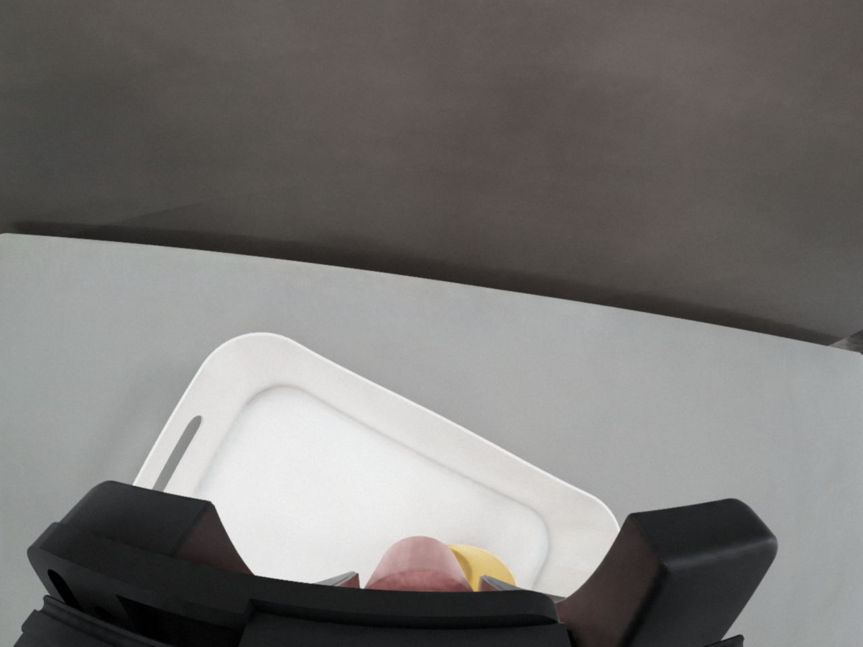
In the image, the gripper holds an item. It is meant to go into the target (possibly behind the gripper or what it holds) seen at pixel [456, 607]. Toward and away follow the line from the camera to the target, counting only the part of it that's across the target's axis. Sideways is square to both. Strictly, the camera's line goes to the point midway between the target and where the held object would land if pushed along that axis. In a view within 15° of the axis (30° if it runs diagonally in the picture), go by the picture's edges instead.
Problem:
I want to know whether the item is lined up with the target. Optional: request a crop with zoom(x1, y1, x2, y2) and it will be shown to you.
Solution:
zoom(260, 337, 570, 647)
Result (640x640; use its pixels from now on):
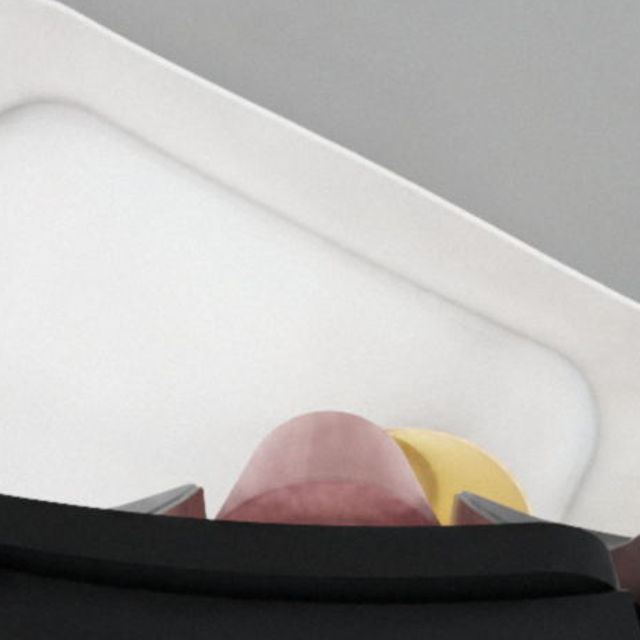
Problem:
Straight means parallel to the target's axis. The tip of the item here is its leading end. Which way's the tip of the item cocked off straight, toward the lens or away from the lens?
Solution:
Away
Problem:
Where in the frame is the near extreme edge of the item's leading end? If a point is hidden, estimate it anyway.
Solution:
[283, 422]
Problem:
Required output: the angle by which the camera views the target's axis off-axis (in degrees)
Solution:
20°
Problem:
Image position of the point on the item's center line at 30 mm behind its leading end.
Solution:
[328, 513]
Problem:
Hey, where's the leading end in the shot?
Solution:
[328, 489]
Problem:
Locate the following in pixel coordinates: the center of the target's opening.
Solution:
[406, 558]
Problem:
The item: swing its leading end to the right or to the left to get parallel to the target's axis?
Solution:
Left
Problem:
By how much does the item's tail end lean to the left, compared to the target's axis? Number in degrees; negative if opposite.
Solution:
6
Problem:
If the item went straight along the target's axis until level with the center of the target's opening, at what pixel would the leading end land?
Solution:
[325, 485]
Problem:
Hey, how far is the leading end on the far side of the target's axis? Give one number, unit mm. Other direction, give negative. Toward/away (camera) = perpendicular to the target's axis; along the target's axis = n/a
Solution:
-30.9
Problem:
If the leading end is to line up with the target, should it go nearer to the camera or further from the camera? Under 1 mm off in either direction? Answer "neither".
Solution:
Further
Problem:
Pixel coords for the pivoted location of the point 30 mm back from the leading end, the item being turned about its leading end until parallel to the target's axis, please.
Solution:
[344, 515]
